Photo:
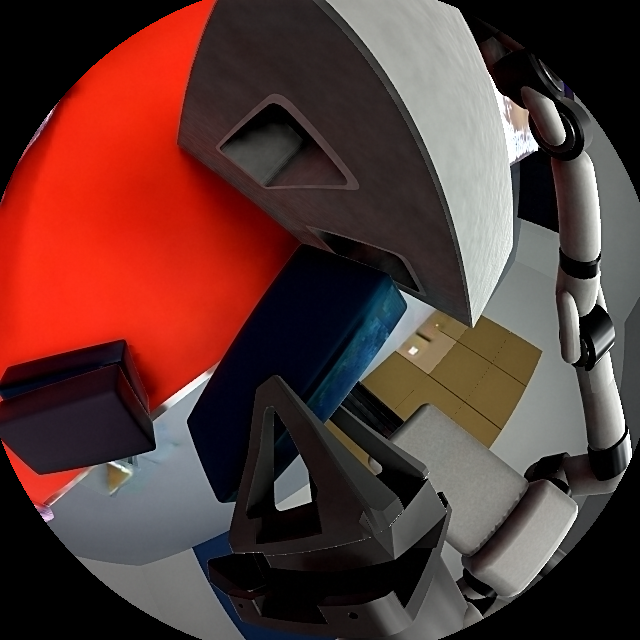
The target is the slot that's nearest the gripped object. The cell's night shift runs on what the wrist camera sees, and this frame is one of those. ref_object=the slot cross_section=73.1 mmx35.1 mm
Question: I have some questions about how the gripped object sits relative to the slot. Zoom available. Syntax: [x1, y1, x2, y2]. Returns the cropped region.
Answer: [200, 100, 560, 460]
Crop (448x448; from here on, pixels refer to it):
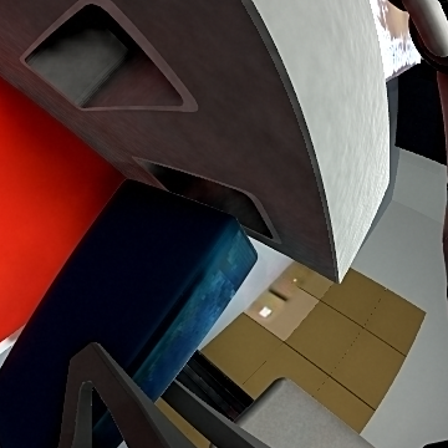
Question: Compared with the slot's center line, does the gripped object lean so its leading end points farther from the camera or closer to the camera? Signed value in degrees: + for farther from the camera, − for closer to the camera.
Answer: 3
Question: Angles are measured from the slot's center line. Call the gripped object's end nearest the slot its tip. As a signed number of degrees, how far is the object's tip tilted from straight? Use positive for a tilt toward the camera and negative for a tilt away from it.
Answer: -3°
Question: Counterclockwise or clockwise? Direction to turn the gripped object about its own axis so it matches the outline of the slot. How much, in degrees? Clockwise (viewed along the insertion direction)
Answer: 1° counterclockwise
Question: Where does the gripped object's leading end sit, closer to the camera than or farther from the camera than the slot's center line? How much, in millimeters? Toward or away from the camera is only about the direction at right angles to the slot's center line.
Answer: Hard to tell from this view: probably between 8.0 mm closer and 2.0 mm farther. A closer look or another angle would help.
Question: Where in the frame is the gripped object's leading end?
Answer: (189, 210)
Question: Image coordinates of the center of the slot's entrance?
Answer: (200, 193)
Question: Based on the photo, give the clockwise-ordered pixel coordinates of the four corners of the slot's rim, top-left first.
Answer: (135, 158), (248, 194), (275, 241), (172, 194)
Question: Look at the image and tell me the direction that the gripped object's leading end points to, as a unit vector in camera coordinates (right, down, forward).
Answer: [0.57, -0.82, -0.01]
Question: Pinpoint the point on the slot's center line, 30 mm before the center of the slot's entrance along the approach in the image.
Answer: (163, 246)
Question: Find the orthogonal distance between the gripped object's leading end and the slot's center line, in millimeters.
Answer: 0.3
